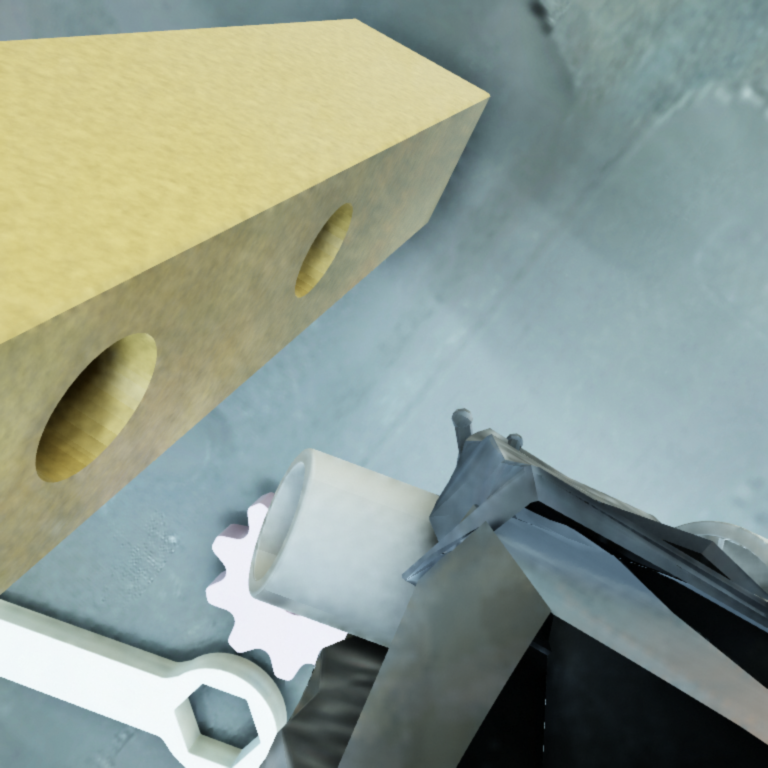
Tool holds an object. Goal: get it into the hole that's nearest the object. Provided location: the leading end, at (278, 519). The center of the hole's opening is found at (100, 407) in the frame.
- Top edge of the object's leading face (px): (307, 446)
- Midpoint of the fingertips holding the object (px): (472, 541)
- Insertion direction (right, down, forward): [-0.85, -0.52, 0.08]
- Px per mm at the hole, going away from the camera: 4.2
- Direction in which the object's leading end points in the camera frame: [-0.88, -0.39, -0.26]
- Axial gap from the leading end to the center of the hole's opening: 19 mm
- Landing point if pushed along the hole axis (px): (99, 406)

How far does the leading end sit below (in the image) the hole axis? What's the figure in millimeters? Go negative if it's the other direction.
0

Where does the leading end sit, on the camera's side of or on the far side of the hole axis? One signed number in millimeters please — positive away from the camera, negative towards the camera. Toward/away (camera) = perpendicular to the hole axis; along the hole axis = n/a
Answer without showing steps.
0

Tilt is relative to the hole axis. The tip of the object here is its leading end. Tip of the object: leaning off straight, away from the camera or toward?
Toward

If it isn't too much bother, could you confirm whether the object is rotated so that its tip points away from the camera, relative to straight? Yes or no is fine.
No

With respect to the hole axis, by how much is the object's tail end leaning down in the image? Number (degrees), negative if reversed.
-11
